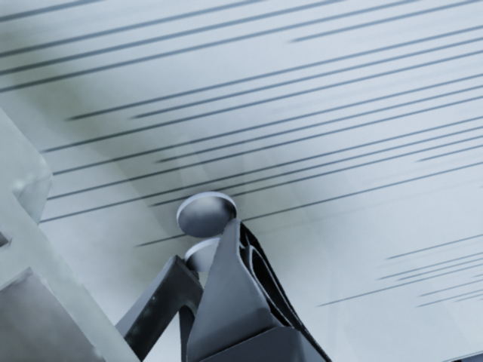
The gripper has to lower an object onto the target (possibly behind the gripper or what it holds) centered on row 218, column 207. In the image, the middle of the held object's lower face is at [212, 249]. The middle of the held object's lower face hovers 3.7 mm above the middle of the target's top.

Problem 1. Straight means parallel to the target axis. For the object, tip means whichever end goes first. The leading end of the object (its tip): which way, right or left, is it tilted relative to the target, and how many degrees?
Left, 2.5°
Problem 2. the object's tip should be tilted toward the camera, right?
no
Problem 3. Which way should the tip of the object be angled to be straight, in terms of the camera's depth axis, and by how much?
Away from the camera, 12.5°
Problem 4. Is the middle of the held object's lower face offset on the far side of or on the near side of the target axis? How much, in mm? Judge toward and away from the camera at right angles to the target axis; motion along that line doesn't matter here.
far side, 11.9 mm
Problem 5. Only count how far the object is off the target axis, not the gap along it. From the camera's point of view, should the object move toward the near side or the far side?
Toward the near side.
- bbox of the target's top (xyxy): [178, 195, 236, 238]
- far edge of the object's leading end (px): [215, 262]
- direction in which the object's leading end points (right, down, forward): [-0.27, -0.79, 0.55]
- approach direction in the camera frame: [-0.21, -0.66, 0.72]
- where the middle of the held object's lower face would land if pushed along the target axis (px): [210, 241]
